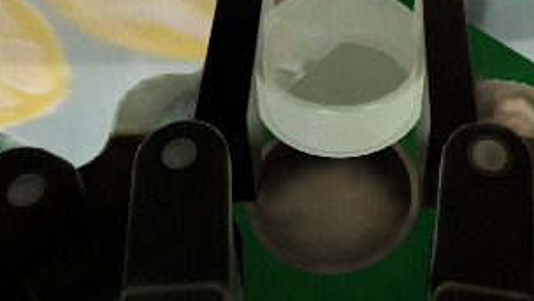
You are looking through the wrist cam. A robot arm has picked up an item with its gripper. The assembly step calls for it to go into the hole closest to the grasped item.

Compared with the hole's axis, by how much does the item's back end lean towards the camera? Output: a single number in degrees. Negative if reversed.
-7

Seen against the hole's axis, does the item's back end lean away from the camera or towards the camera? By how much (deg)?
7 degrees away

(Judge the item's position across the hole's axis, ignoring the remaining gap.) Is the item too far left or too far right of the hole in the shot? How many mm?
Right, 2.1 mm

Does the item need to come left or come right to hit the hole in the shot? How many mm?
Left, 2.1 mm

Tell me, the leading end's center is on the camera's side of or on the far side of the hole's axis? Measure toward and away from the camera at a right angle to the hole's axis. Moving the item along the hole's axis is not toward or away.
camera's side

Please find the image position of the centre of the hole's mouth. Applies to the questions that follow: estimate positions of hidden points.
(332, 189)

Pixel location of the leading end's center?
(341, 93)

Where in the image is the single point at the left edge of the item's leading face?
(255, 96)

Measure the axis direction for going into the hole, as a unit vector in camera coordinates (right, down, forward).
[-0.02, 0.69, 0.73]

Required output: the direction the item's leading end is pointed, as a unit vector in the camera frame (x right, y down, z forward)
[-0.02, 0.77, 0.64]

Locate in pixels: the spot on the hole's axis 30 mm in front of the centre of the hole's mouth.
(328, 98)

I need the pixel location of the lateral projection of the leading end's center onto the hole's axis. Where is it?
(327, 84)

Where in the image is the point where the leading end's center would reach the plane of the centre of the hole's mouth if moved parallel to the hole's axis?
(343, 198)
